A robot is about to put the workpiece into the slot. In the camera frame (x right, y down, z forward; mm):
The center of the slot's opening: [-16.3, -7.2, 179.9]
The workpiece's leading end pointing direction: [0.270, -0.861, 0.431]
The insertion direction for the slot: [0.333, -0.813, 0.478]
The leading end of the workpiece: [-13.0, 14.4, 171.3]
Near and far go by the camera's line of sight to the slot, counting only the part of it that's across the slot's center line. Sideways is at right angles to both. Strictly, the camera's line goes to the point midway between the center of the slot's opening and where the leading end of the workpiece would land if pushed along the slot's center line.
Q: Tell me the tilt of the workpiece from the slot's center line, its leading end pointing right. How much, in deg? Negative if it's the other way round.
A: -5
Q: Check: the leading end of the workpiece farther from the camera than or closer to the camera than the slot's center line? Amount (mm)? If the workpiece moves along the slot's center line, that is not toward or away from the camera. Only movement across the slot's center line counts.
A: Farther, 1 mm
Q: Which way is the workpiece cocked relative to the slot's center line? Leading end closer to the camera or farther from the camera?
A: Closer
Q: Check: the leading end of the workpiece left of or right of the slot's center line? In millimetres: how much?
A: Right, 11 mm
